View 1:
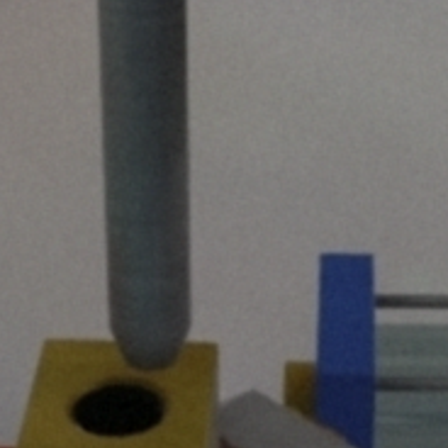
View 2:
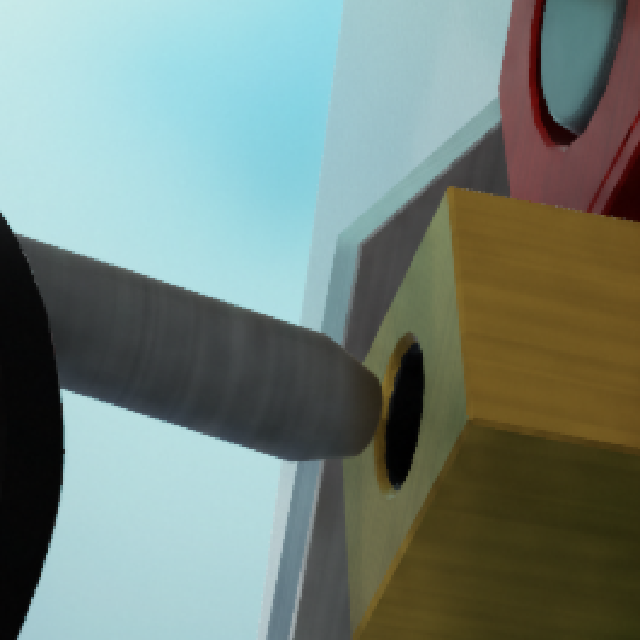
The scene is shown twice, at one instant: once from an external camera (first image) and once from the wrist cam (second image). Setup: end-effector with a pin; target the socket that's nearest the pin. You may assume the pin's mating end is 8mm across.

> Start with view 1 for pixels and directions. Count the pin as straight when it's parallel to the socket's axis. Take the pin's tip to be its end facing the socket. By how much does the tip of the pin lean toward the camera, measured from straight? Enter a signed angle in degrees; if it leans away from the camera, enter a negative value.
11°

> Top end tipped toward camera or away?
away

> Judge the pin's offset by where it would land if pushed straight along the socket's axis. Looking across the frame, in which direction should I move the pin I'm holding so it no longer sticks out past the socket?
To the left.

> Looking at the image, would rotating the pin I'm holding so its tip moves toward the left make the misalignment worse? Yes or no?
Yes

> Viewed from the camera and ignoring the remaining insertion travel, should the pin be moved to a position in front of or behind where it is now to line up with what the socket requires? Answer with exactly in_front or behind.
in_front
